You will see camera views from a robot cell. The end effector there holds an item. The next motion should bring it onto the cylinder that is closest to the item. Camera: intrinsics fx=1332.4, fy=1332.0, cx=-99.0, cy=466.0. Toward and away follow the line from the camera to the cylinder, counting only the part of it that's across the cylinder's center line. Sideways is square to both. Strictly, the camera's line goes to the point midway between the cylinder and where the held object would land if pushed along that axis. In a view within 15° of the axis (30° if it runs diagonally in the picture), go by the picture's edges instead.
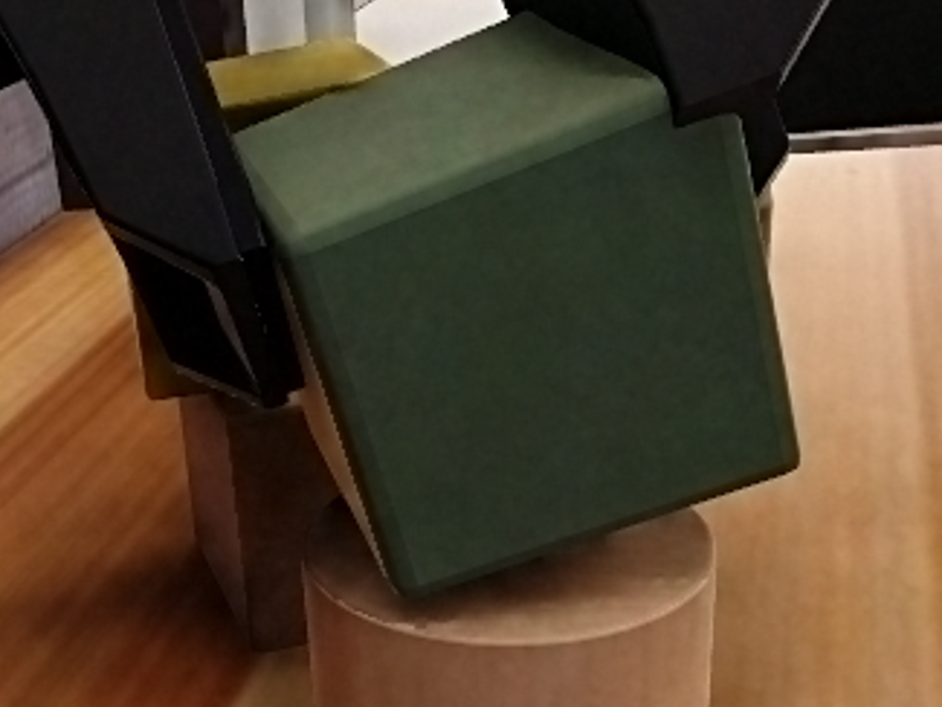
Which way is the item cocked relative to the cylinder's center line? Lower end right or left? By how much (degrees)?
Right, 12°
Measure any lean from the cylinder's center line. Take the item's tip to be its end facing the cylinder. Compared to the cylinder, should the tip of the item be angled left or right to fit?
Left.
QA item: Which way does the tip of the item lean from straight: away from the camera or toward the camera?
The tip leans 5° away from the camera.
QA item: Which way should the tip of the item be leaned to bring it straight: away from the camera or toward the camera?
The tip should be leaned 5° toward the camera.
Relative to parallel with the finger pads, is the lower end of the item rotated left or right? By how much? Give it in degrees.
0°
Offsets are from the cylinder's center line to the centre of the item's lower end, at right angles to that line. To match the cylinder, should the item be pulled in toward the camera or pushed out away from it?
Pulled in
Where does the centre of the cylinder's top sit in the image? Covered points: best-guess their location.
(497, 536)
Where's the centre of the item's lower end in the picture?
(522, 449)
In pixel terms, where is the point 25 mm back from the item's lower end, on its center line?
(436, 144)
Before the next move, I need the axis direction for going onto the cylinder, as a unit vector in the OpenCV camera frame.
[0.20, 0.90, 0.40]
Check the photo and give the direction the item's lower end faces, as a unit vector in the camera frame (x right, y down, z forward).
[0.41, 0.83, 0.38]
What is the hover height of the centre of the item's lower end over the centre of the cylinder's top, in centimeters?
0.54 cm
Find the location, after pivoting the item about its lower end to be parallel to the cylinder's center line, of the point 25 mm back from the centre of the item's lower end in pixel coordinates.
(517, 118)
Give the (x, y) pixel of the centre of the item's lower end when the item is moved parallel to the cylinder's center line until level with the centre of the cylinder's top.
(523, 512)
